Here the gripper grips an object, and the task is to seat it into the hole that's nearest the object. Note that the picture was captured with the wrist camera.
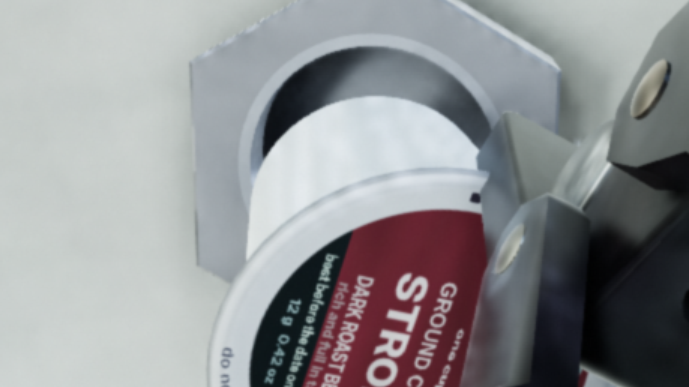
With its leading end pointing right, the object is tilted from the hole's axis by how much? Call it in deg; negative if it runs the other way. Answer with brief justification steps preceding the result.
Leading end at (370, 204)
30 mm back along its center line: (405, 303)
If it were straight, that would be at (355, 266)
The difference has a component of 49.1 px right
At about 7.85 px/mm, that's 49.1 / 7.85 = 6.3 mm
Its rear end leans asin(6.3 / 30) = 12° that way, so its leading end points left
=> -12
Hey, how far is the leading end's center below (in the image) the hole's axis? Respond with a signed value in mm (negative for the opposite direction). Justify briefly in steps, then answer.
Leading end at (370, 204), hole at (375, 171)
Gap along the axis ≈ 6.6 mm
Pushed straight in, it lands at (373, 193)
Its miss has a component of 22.7 px down in the image
Scale that way ≈ 6.14 px/mm
Offset = 22.7 / 6.14 = 3.7 mm
=> 3.7
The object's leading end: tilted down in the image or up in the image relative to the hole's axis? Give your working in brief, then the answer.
Leading end at (370, 204)
30 mm back along its center line: (405, 303)
If it were straight, that would be at (355, 266)
The difference has a component of 40.7 px down in the image
At about 7.42 px/mm, that's 40.7 / 7.42 = 5.5 mm
Its rear end leans asin(5.5 / 30) = 11° that way, so its leading end points up in the image
=> Up
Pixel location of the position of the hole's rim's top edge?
(372, 45)
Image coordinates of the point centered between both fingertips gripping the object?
(451, 329)
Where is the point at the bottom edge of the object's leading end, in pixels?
(369, 307)
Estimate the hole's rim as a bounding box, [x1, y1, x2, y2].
[250, 46, 499, 289]
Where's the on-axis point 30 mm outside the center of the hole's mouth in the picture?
(361, 223)
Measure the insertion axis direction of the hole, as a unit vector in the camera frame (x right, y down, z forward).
[-0.02, -0.25, 0.97]
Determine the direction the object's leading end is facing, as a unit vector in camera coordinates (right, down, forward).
[-0.23, -0.42, 0.88]
